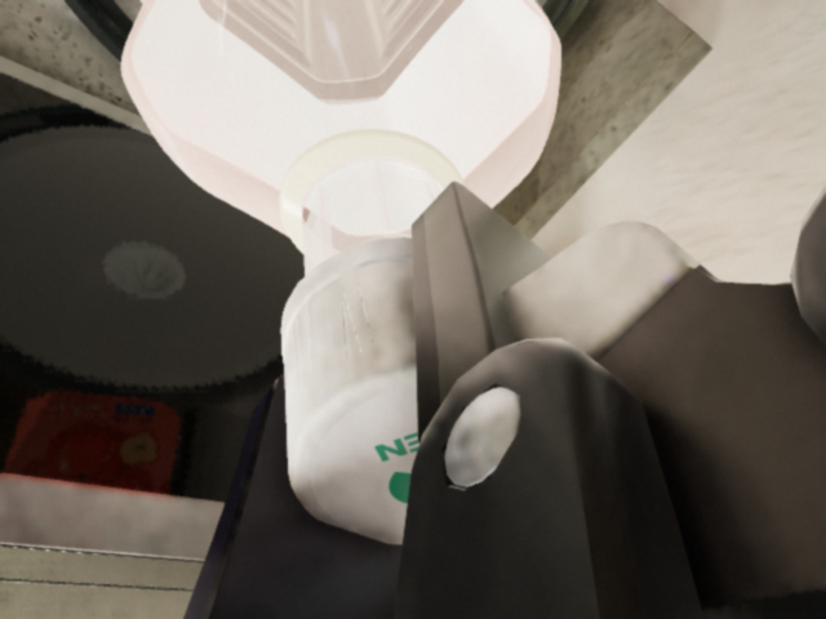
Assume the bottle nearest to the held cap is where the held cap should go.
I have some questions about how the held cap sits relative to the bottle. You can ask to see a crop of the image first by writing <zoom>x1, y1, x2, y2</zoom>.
<zoom>170, 130, 620, 580</zoom>
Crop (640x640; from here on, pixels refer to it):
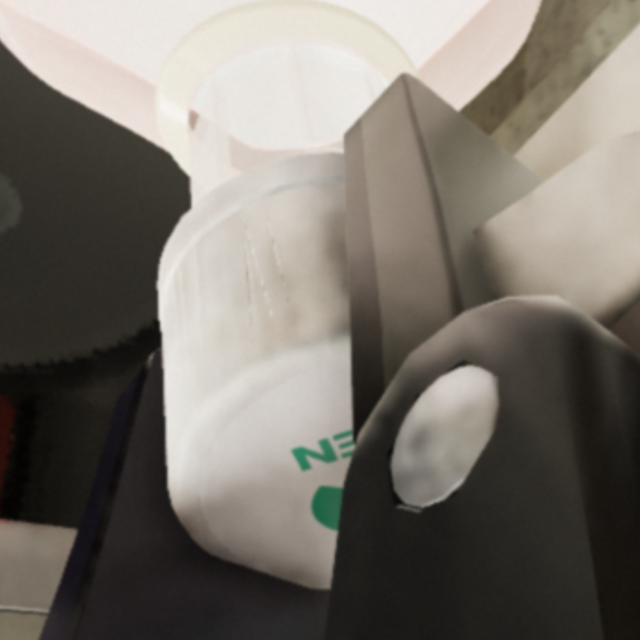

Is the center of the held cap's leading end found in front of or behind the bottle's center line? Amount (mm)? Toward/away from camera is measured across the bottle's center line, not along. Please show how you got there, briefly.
Leading end at (324, 289), bottle at (316, 237)
Gap along the axis ≈ 8.7 mm
Pushed straight on, it lands at (313, 225)
Its miss has a component of 11.6 px toward the viewer
Scale that way ≈ 6.75 px/mm
Offset = 11.6 / 6.75 = 1.7 mm
Final answer: in front, 1.7 mm

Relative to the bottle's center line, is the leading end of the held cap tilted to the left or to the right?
left

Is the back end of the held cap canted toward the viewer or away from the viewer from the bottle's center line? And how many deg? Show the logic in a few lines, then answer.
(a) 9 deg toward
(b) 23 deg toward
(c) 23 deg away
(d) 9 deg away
Leading end at (324, 289)
10 mm back along its center line: (339, 362)
If it were straight, that would be at (338, 374)
The difference has a component of 10.5 px toward the viewer
At about 6.62 px/mm, that's 10.5 / 6.62 = 1.6 mm
Its back end leans asin(1.6 / 10) = 9° that way, so its leading end points away from the viewer
Final answer: a

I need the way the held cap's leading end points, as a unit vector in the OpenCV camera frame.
[-0.16, -0.60, 0.78]
